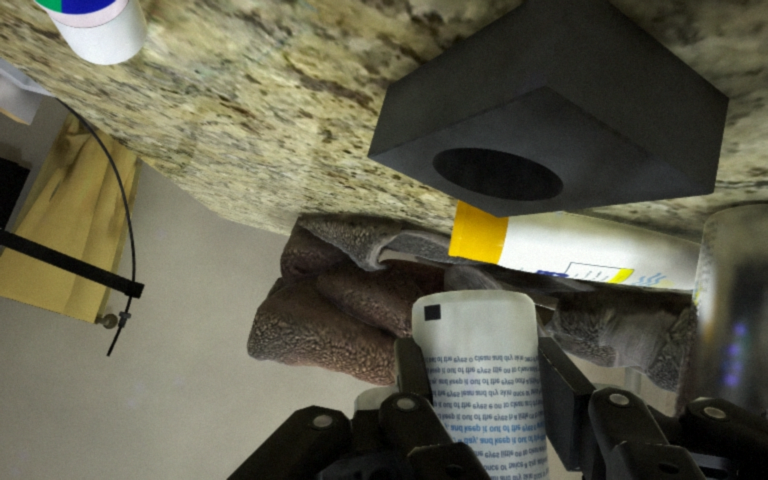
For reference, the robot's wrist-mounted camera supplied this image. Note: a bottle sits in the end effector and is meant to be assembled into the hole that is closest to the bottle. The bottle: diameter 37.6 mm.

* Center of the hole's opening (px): (495, 176)
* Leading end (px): (471, 296)
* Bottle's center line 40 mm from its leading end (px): (479, 432)
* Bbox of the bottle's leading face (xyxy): [414, 288, 530, 304]
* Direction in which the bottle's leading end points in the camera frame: [-0.01, -0.97, 0.25]
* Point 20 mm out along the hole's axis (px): (480, 238)
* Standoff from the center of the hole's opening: 36.0 mm
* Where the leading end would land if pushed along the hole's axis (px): (498, 190)

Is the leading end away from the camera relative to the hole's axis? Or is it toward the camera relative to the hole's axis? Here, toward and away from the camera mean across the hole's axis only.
Away

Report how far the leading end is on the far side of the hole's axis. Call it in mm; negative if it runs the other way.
11.7

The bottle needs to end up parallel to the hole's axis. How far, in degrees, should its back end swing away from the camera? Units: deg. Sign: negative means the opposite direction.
1

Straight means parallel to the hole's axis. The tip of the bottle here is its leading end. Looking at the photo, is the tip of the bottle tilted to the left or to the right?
To the left.

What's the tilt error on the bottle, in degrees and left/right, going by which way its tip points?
17° left
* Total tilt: 17°
